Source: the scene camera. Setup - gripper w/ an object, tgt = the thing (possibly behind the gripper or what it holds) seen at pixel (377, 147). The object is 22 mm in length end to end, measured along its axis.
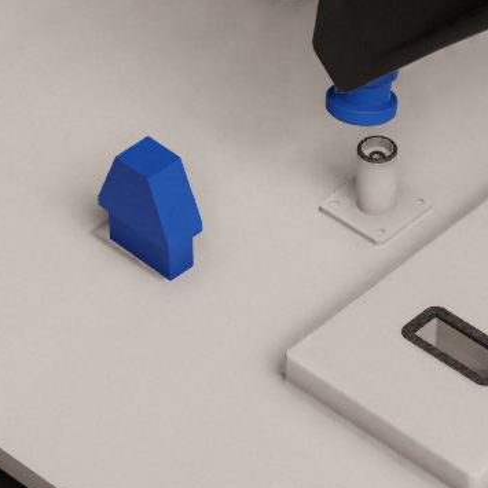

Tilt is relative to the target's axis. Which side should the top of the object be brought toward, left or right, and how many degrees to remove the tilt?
Left, 5°
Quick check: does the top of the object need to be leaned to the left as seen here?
Yes.
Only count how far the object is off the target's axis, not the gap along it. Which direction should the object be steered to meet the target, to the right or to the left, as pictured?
It should be steered to the right.
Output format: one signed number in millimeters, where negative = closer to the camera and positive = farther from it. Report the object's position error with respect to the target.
-4.0
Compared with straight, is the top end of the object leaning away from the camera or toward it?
Away
